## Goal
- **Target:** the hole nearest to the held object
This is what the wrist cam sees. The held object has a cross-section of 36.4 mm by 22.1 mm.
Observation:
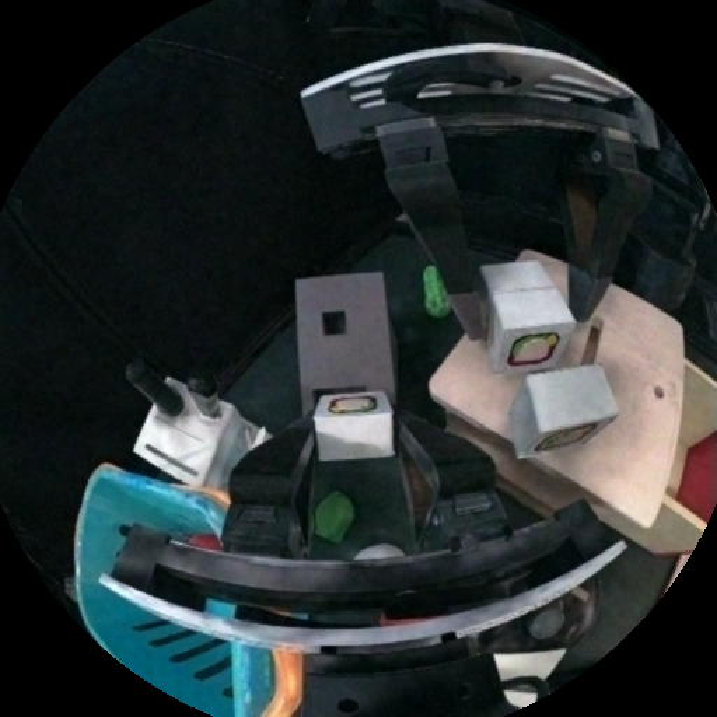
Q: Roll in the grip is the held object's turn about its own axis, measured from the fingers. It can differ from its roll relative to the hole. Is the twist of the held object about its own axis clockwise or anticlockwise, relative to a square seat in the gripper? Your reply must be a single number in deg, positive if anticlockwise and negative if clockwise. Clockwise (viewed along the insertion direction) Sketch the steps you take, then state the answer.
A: Across its leading end, its midline runs from (323, 413) to (384, 408)
Square in the fingers, that would run from (323, 411) to (384, 410)
So it's rolled about 3° anticlockwise
Answer: 3

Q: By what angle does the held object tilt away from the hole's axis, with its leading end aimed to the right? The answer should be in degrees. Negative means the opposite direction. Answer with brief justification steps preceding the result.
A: Leading end at (353, 411)
30 mm back along its center line: (354, 432)
If it were straight, that would be at (353, 418)
The difference has a component of 1.3 px to the right
At about 2.1 px/mm, that's 1.3 / 2.1 = 0.6 mm
Its rear end leans asin(0.6 / 30) = 1° that way, so its leading end points to the left
Answer: -1

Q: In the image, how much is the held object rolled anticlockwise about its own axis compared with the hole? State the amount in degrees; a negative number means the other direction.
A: -1

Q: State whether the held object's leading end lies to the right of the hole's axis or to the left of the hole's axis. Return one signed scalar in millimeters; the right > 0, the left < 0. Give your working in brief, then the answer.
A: Leading end at (353, 411), hole at (340, 404)
Gap along the axis ≈ 37.0 mm
Pushed straight in, it lands at (354, 405)
Its miss has a component of 13.9 px to the right
Scale that way ≈ 1.38 px/mm
Offset = 13.9 / 1.38 = 10.1 mm
Answer: 10.1

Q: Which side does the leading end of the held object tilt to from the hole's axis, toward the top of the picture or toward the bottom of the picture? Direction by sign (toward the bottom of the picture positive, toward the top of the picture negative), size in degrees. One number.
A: -13

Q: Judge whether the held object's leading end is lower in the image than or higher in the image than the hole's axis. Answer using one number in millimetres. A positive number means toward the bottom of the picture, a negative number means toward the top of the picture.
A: 0.4
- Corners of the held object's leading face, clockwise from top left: (321, 395), (383, 390), (385, 426), (325, 430)
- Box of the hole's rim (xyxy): [312, 385, 368, 423]
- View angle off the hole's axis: 6°
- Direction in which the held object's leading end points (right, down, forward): [-0.03, -0.15, 0.99]
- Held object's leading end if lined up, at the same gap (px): (336, 410)
